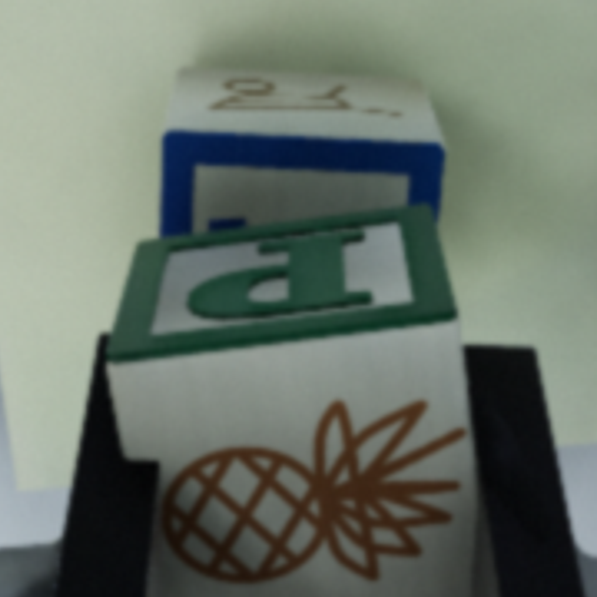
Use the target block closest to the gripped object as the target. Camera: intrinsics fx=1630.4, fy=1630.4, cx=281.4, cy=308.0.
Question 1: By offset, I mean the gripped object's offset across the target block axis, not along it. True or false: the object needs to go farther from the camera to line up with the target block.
False
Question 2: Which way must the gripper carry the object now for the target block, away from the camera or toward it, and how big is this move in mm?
Toward the camera, 5.6 mm.
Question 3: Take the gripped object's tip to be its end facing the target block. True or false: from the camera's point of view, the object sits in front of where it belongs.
False
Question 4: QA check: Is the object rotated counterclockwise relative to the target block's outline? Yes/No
Yes
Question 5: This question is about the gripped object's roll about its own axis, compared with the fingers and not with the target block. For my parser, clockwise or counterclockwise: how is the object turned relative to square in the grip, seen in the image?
counterclockwise
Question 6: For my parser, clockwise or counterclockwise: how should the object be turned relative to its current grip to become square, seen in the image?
clockwise
